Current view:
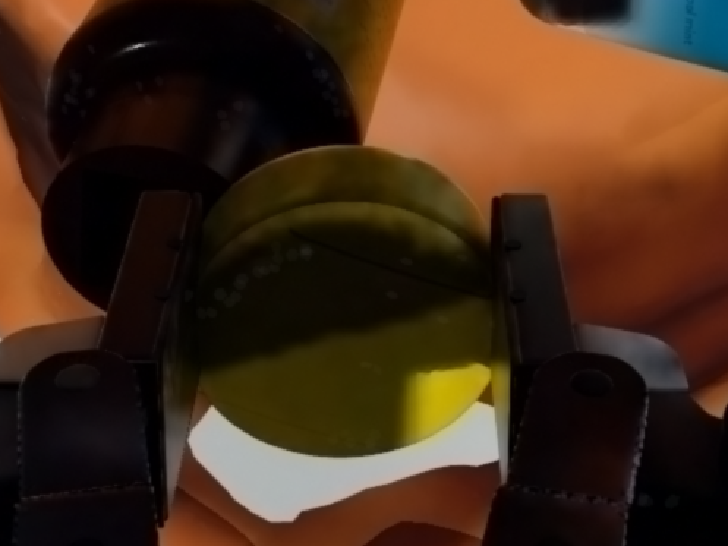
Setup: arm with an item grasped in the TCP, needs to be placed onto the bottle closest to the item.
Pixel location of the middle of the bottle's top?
(153, 240)
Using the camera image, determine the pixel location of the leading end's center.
(344, 267)
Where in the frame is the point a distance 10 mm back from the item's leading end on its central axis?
(344, 319)
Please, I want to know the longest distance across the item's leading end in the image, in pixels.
301 px
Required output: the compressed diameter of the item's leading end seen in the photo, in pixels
233 px
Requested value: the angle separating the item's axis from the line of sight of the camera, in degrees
41 degrees
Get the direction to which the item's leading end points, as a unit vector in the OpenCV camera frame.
[-0.05, -0.46, 0.89]
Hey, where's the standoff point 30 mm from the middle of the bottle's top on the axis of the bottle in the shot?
(83, 397)
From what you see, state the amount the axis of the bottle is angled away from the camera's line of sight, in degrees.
43 degrees
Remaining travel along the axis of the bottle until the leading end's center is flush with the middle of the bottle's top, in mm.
6.9 mm
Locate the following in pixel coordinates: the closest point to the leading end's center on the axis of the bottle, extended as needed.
(138, 273)
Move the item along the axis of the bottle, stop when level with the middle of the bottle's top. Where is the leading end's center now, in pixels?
(353, 233)
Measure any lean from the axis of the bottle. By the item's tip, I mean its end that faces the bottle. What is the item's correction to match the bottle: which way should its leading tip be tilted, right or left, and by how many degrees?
Right, 11 degrees
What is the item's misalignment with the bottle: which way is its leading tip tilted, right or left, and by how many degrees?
Left, 11 degrees
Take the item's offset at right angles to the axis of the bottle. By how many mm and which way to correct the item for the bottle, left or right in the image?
25.7 mm left
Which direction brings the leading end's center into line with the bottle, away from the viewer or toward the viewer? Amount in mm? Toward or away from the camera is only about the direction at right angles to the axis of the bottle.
away, 13.4 mm
